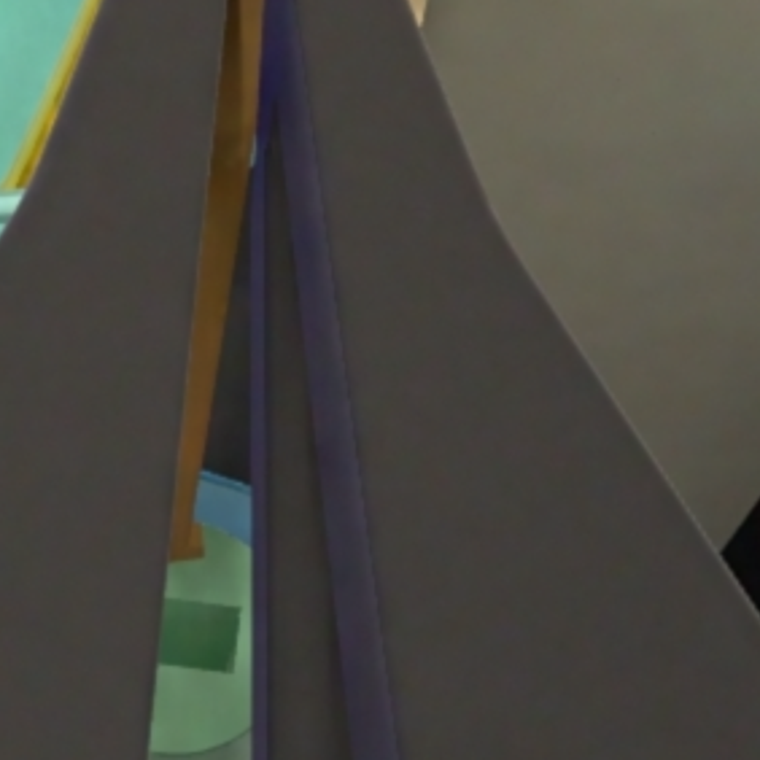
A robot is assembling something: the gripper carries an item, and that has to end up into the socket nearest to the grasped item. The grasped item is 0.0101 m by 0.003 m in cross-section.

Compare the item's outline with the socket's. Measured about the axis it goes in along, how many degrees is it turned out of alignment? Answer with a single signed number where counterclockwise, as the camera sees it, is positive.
+14.7 degrees

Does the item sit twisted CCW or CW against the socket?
It sits twisted 14.7° CCW.

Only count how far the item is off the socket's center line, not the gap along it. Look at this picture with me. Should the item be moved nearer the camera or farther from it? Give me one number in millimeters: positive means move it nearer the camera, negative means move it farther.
+5.2 mm

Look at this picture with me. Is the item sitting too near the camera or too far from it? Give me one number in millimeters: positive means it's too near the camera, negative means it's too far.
-5.2 mm
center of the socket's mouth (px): (174, 632)
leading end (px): (158, 550)
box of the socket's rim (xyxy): [105, 590, 241, 674]
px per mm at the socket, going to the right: 8.6
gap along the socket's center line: 11.4 mm
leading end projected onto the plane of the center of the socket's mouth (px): (154, 584)
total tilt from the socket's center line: 0.6°
